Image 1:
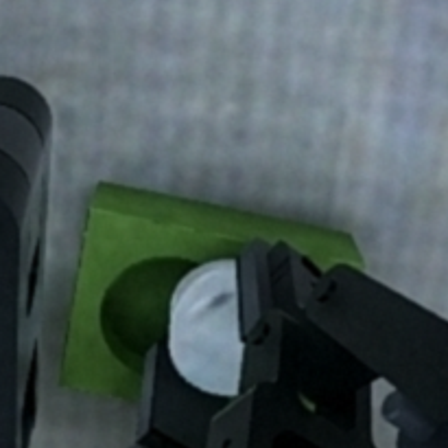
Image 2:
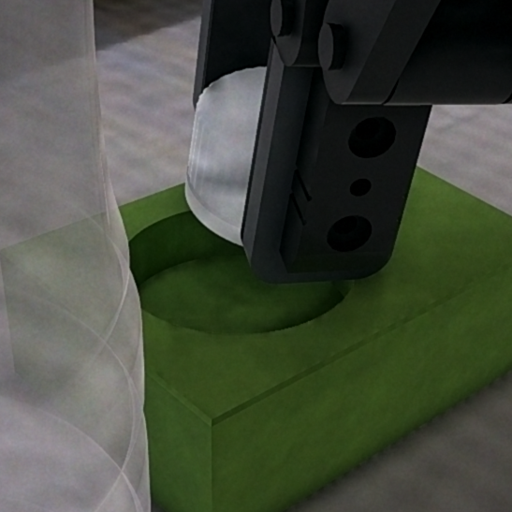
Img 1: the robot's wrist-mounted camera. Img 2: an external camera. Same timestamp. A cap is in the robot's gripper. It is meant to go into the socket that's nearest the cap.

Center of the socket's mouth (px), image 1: (168, 320)
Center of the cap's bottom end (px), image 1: (230, 311)
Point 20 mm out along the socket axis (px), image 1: (165, 357)
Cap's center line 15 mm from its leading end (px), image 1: (232, 346)
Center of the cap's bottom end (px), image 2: (280, 197)
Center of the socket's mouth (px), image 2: (238, 264)
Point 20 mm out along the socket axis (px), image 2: (238, 147)
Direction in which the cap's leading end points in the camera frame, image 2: [-0.18, 0.77, 0.62]
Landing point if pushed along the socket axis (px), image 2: (279, 214)
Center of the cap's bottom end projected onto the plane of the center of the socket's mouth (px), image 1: (230, 306)
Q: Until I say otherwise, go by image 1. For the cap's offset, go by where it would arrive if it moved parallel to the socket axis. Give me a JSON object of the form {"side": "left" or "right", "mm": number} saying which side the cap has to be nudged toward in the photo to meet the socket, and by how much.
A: {"side": "left", "mm": 16.1}
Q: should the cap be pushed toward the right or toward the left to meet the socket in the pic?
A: toward the left
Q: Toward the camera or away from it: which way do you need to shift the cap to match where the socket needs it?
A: Away
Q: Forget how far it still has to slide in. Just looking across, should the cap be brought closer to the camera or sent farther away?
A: farther away
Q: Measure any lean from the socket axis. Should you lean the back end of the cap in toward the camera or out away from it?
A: toward
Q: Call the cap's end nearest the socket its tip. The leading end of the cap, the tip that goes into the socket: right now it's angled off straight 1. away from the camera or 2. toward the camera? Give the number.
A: 2
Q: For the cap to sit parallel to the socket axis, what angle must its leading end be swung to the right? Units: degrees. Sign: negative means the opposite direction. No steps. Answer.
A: -1
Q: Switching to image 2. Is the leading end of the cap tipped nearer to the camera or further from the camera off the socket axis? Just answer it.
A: Further
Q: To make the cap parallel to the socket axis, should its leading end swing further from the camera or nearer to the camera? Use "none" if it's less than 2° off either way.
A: Nearer
